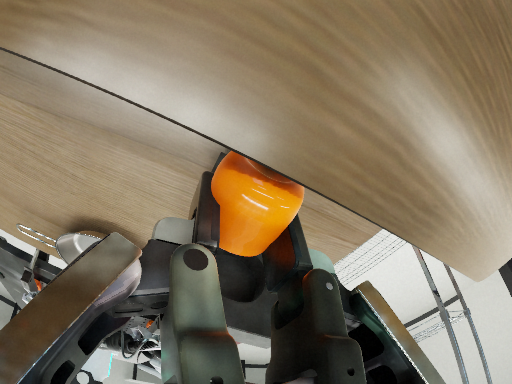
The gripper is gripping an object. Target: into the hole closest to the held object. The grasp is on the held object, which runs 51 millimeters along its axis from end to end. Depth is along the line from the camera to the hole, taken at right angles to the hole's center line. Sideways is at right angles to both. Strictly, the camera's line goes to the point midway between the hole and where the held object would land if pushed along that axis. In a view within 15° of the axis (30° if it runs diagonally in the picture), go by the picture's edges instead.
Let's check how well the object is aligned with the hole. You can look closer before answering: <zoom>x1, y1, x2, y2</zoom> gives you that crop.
<zoom>100, 120, 320, 340</zoom>
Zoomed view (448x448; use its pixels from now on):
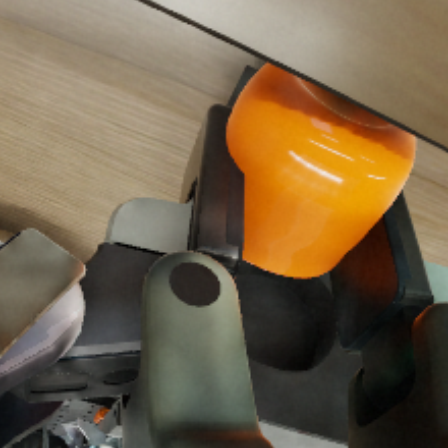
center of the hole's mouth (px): [276, 308]
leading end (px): [274, 214]
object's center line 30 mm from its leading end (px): [339, 109]
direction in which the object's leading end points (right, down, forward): [-0.42, 0.68, 0.60]
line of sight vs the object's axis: 44°
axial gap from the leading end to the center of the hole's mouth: 35.0 mm
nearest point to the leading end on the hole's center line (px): [337, 234]
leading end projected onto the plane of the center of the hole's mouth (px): [223, 294]
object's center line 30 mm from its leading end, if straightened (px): [341, 109]
